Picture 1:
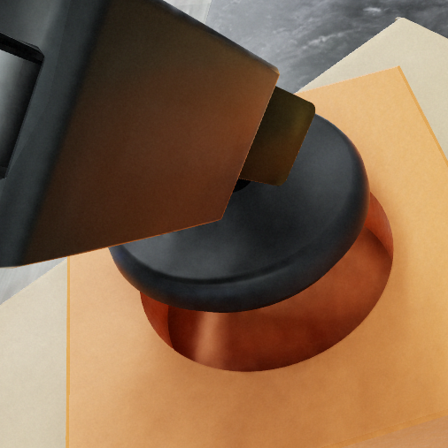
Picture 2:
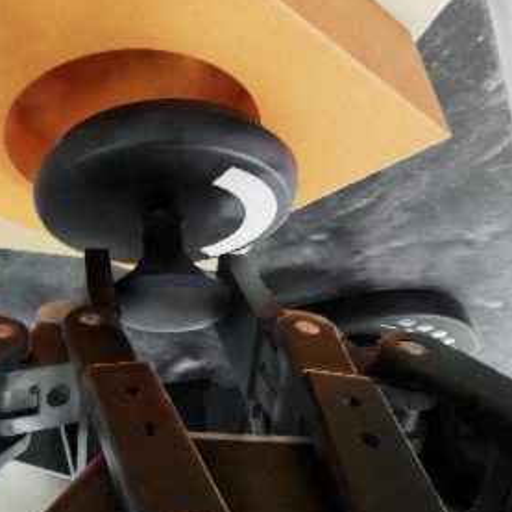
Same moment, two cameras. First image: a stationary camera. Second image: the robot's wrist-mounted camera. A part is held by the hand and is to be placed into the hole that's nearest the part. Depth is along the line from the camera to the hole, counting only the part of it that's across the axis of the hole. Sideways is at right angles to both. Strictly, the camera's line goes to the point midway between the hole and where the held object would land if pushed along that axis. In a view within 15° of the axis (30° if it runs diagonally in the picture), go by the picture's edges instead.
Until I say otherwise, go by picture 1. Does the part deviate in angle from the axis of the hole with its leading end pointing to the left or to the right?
Left
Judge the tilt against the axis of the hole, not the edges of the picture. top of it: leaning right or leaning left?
right
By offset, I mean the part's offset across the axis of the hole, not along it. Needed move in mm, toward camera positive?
10 mm
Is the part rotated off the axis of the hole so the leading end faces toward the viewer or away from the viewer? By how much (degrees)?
Toward, 2.8 degrees
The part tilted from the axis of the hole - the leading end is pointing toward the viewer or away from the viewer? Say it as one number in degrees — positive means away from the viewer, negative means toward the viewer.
-2.8
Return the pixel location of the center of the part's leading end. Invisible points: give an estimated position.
[244, 218]
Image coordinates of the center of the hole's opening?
[265, 253]
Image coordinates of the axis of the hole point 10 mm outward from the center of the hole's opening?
[257, 233]
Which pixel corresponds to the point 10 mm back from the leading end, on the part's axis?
[236, 195]
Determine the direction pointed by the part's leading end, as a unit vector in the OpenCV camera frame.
[0.09, 0.61, 0.78]
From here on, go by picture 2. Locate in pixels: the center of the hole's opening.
[128, 144]
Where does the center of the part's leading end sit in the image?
[158, 170]
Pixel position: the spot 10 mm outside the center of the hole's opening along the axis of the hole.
[128, 171]
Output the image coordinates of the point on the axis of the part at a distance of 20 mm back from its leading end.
[162, 229]
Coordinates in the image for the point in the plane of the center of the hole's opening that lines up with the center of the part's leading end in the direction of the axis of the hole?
[158, 152]
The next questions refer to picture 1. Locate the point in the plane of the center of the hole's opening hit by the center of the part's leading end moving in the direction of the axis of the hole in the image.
[250, 232]
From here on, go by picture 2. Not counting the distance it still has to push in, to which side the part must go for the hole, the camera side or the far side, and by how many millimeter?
To the camera side, 4 mm.
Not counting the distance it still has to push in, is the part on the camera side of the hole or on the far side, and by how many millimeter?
On the far side, 4 mm.
